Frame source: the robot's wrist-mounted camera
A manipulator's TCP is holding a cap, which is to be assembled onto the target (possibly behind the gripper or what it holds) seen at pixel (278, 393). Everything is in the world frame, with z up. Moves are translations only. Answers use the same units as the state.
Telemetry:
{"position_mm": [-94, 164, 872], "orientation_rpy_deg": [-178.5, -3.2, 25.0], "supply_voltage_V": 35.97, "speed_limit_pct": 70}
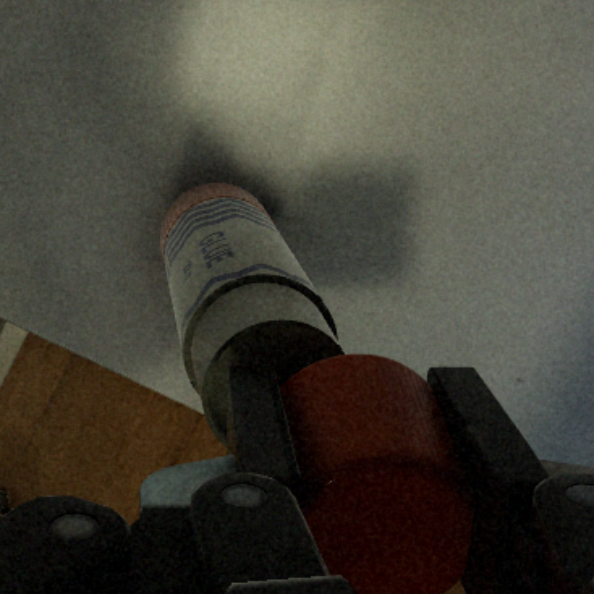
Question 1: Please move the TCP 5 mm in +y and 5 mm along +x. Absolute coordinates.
[-89, 169, 872]
